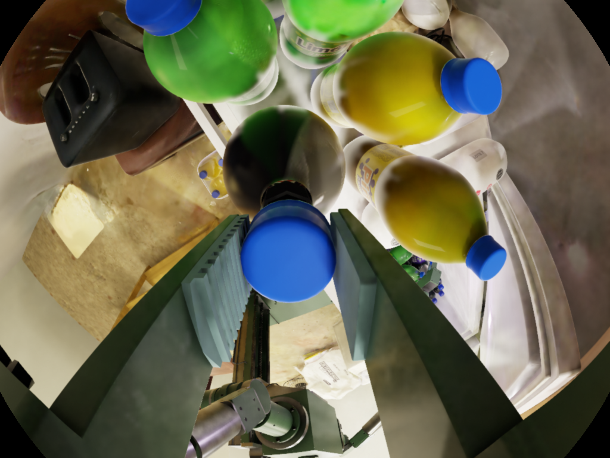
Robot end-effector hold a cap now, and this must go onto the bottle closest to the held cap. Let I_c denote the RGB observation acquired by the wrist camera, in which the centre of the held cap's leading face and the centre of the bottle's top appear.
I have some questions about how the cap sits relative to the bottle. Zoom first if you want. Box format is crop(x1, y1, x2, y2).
crop(220, 130, 380, 290)
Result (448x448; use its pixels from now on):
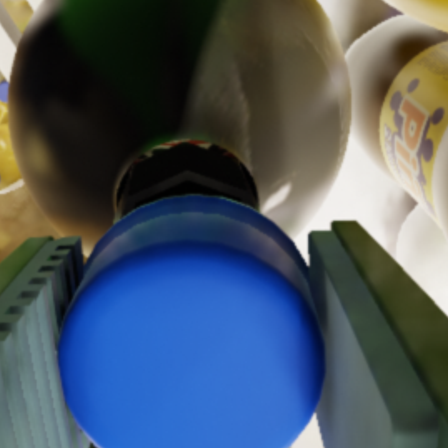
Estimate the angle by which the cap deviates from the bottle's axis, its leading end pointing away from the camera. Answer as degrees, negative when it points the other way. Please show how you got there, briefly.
Leading end at x=196, y=313
10 mm back along its center line: x=192, y=345
If it were straight, that would be at x=199, y=357
The difference has a component of 12.0 px towards the camera
At about 6.99 px/mm, that's 12.0 / 6.99 = 1.7 mm
Its rear end leans asin(1.7 / 10) = 10° that way, so its leading end points away from the camera
Answer: 10
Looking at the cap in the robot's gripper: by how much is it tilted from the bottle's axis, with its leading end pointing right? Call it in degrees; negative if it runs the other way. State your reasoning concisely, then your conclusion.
Leading end at x=196, y=313
10 mm back along its center line: x=192, y=345
If it were straight, that would be at x=199, y=357
The difference has a component of 5.8 px left
At about 8.52 px/mm, that's 5.8 / 8.52 = 0.7 mm
Its rear end leans asin(0.7 / 10) = 4° that way, so its leading end points right
Answer: 4
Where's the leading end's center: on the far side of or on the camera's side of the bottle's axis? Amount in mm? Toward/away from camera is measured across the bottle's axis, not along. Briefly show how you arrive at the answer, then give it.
Leading end at x=196, y=313, bottle at x=190, y=248
Gap along the axis ≈ 19.1 mm
Pushed straight on, it lands at x=190, y=248
Its miss has a component of 0.2 px away from the camera
Scale that way ≈ 5.78 px/mm
Offset = 0.2 / 5.78 = 0.0 mm
Answer: 0.0 mm
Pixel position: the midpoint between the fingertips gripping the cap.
x=195, y=318
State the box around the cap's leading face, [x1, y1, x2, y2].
[77, 194, 314, 416]
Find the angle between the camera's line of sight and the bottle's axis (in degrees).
26°
